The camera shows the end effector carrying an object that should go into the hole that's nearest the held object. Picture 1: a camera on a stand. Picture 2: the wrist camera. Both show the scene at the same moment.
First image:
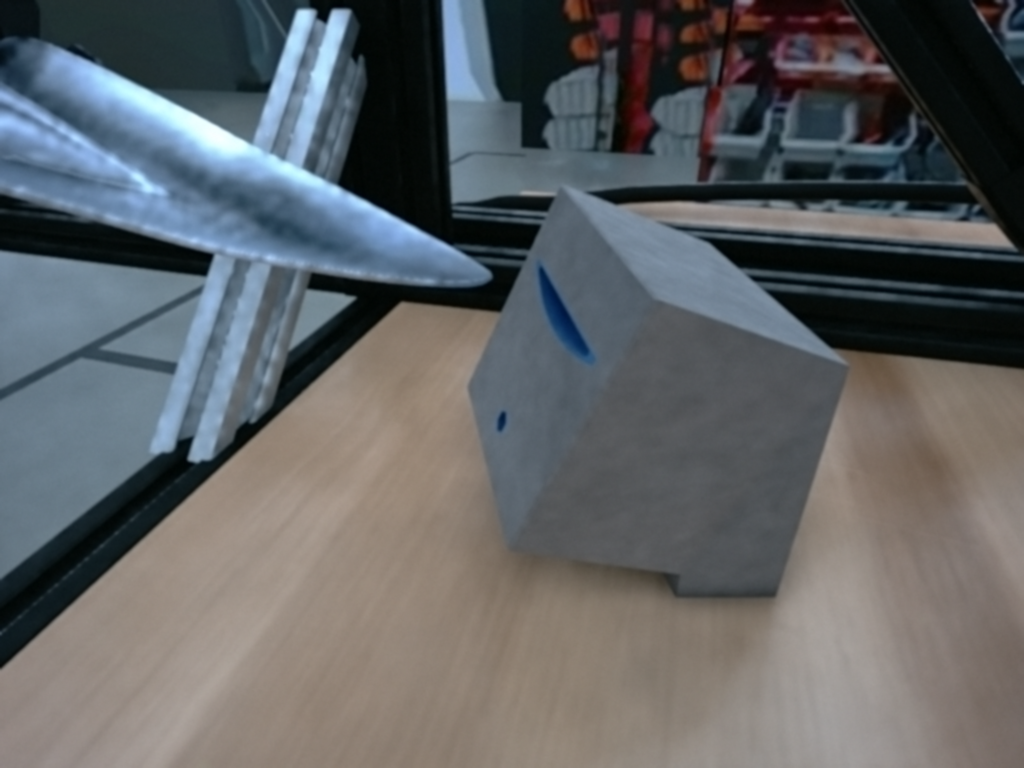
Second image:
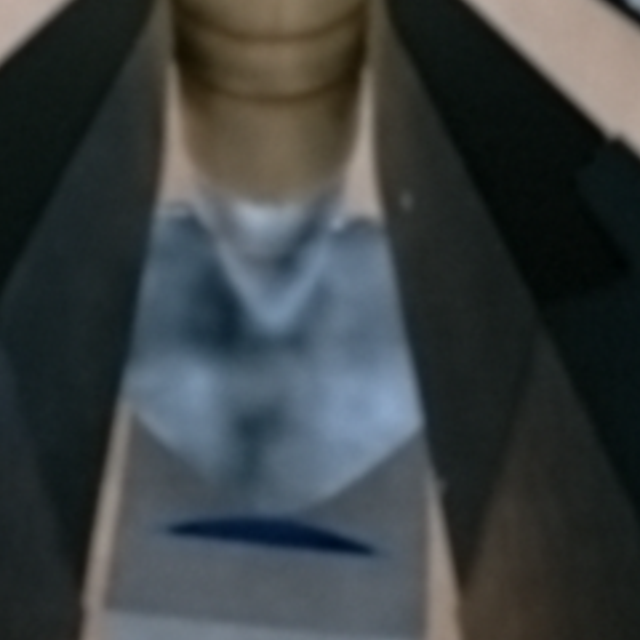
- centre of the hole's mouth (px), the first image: (557, 313)
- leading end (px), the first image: (491, 276)
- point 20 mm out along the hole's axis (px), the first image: (452, 281)
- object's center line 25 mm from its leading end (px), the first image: (340, 233)
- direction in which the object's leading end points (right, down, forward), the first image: [0.87, 0.17, 0.46]
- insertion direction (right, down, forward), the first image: [0.89, 0.23, 0.39]
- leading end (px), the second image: (275, 512)
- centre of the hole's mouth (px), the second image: (272, 532)
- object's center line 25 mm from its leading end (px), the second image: (274, 429)
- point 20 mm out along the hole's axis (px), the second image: (283, 476)
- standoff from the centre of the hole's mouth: 14.3 mm
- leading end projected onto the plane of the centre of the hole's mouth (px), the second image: (267, 550)
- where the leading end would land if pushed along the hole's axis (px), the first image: (565, 300)
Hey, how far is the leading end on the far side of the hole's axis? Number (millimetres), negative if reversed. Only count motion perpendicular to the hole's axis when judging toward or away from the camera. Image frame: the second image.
-3.1
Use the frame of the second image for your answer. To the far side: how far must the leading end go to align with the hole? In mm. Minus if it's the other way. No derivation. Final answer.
3.1
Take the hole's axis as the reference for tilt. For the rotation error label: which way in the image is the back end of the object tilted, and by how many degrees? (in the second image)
Left, 5°
